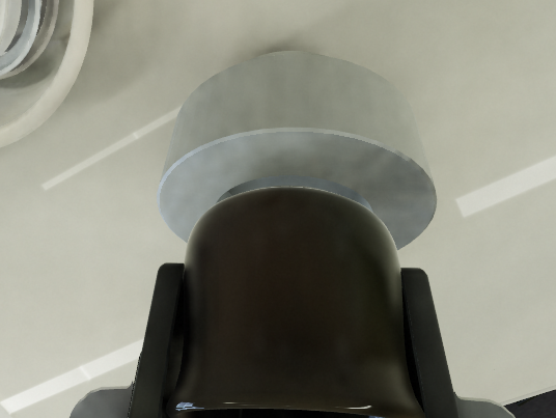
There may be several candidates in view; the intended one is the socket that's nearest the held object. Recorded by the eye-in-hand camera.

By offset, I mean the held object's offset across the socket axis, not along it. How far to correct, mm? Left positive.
-1 mm

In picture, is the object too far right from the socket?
No

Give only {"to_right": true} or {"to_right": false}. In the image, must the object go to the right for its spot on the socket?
{"to_right": true}

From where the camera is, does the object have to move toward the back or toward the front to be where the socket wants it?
back

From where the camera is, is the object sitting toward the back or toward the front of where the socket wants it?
front
